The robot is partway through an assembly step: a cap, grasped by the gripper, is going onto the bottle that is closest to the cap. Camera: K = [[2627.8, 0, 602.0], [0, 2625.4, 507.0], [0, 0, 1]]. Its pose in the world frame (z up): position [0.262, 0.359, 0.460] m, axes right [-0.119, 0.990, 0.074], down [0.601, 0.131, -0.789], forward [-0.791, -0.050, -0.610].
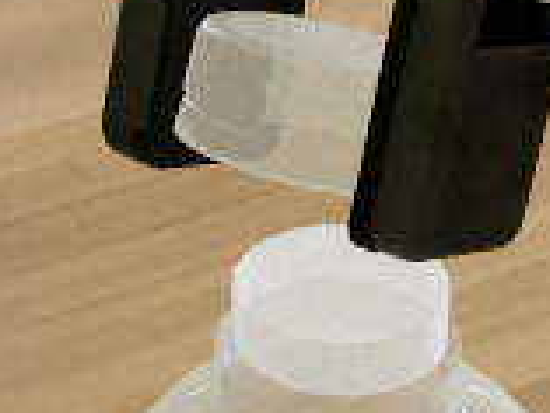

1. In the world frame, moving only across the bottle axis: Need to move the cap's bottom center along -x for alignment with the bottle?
no
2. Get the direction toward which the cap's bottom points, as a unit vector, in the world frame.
[0.33, -0.12, -0.94]
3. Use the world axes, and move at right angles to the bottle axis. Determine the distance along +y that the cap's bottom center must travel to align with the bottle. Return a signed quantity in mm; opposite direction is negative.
3
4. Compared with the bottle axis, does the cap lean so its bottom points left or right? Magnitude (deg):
left, 11°
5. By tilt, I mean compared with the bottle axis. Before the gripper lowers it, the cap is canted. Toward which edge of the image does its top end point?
Right
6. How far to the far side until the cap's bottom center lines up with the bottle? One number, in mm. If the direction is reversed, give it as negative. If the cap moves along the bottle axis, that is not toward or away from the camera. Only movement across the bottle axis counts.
-2
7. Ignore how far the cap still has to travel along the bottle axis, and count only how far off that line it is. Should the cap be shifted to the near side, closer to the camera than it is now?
Yes
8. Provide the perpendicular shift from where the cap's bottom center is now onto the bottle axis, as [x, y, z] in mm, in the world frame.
[1.7, 3.2, 0.0]
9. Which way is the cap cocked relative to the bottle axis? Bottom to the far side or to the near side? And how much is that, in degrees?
near side, 18°
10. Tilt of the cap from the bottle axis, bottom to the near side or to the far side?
near side
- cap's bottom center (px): [314, 158]
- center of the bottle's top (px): [341, 281]
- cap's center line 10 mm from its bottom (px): [335, 59]
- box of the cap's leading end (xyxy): [173, 117, 452, 202]
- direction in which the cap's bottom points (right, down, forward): [-0.23, 0.92, 0.31]
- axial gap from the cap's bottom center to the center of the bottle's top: 13 mm
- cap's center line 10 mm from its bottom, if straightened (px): [315, 67]
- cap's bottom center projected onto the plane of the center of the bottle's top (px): [314, 268]
